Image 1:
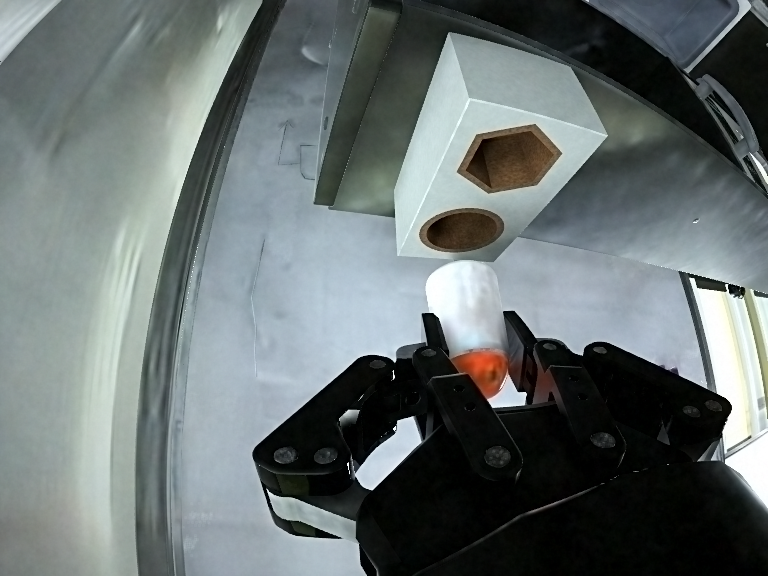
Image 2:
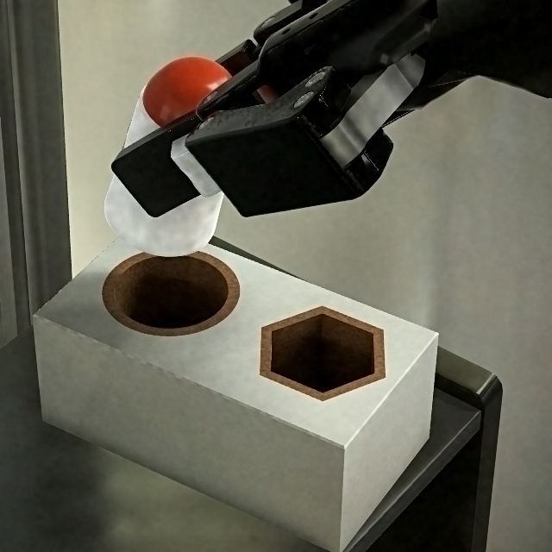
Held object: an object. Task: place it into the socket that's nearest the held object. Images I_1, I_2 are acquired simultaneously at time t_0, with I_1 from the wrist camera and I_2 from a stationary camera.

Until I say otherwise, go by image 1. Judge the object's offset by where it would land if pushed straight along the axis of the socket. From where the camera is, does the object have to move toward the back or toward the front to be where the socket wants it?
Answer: front
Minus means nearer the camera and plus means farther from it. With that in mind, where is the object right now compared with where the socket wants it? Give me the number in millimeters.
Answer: +3.9 mm
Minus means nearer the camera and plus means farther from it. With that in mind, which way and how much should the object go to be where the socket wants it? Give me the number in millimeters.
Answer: -3.9 mm
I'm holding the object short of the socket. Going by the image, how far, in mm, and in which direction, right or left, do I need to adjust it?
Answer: 3.7 mm, right
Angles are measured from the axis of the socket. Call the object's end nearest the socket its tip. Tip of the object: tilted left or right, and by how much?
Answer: Left by 3°
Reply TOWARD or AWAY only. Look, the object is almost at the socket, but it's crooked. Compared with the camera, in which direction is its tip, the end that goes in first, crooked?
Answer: AWAY
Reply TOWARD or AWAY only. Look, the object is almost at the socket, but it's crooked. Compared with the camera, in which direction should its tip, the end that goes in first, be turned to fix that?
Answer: TOWARD
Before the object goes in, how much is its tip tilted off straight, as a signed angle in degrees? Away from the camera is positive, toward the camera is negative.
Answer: +15°
